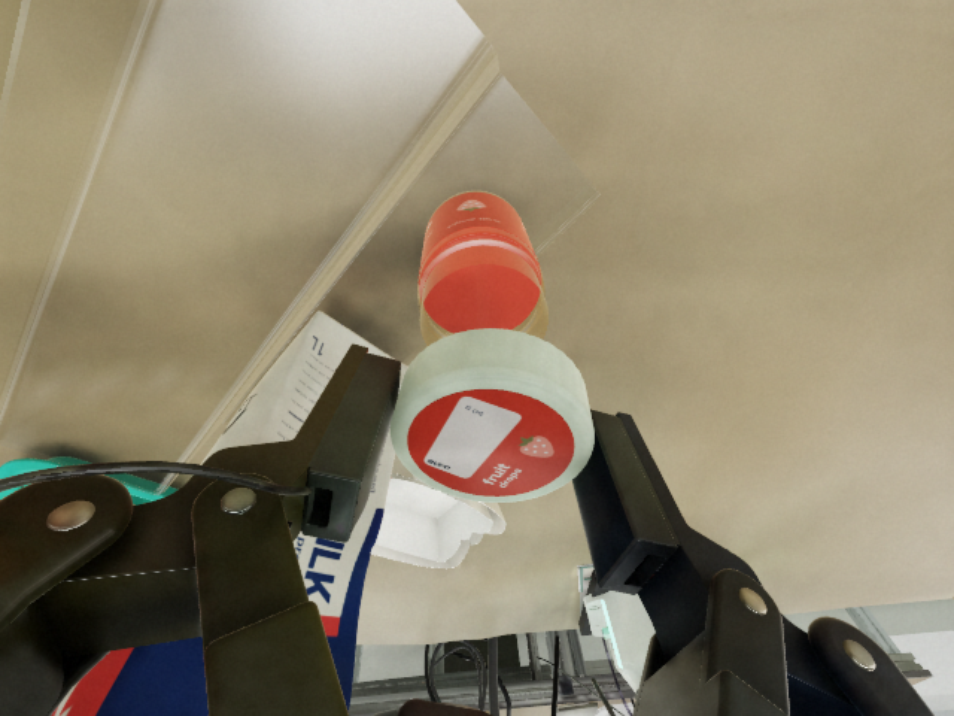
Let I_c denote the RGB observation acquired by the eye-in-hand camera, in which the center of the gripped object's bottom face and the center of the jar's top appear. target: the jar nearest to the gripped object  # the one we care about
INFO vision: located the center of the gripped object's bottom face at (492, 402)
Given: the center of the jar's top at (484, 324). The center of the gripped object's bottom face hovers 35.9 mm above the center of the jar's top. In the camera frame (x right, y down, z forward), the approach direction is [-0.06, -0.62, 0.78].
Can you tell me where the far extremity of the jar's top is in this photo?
(490, 373)
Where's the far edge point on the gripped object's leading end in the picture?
(499, 459)
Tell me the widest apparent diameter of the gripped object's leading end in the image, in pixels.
185
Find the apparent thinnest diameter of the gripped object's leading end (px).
131
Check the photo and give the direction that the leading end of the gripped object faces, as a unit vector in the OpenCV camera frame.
[0.06, -0.63, 0.78]
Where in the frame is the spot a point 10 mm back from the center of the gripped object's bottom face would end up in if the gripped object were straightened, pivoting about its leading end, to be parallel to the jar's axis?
(495, 427)
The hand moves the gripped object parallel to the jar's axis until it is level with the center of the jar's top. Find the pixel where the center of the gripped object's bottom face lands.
(484, 334)
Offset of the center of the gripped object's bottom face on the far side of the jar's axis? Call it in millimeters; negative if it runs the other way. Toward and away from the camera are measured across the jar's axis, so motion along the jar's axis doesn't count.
4.4
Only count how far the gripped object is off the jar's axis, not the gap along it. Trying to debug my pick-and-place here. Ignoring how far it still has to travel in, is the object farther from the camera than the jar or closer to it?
Farther
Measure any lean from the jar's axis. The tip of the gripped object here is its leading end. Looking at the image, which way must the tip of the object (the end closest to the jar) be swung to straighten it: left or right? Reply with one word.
left
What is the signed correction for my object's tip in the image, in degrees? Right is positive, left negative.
-7°
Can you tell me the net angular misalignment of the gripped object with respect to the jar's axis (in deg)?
7
